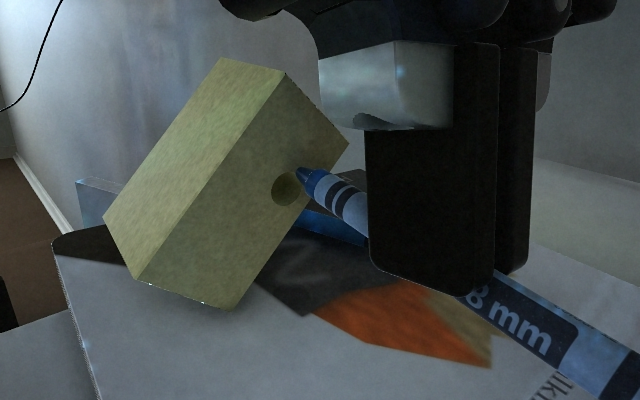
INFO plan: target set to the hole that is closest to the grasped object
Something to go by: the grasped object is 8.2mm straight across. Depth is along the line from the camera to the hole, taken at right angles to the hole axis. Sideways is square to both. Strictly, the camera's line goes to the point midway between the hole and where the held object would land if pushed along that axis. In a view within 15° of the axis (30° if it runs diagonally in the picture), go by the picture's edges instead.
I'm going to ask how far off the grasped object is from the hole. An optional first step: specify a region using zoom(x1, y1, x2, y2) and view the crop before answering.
zoom(250, 130, 370, 250)
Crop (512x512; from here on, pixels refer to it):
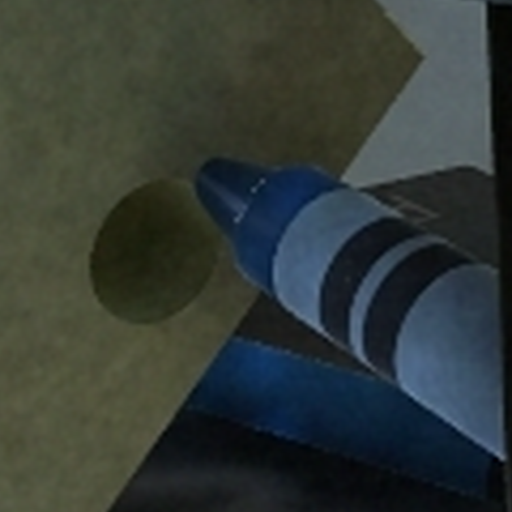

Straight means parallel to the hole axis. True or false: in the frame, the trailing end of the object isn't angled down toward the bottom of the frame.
False

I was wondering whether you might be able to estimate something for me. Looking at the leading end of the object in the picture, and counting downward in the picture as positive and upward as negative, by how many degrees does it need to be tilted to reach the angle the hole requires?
+2.6°

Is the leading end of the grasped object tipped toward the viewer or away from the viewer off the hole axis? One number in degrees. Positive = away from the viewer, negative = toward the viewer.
-2.1

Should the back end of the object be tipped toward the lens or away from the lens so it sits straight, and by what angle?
Toward the lens, 2.1°

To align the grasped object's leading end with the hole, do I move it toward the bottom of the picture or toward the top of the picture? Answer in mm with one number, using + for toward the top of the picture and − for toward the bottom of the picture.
-5.9

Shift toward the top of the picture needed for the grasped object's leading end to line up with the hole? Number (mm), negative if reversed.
-5.9

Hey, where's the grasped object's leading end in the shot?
[207, 175]

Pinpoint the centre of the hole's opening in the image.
[157, 252]

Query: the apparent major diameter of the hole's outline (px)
154

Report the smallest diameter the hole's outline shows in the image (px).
120

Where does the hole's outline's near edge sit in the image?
[102, 222]

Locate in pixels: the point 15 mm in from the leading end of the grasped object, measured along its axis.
[352, 268]

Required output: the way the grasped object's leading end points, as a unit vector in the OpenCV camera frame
[-0.60, -0.41, 0.69]

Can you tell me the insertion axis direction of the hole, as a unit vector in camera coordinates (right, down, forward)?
[-0.60, -0.36, 0.72]

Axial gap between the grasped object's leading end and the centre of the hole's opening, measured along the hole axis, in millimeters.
1.5 mm

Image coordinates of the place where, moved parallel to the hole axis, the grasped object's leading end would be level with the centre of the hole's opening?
[194, 168]
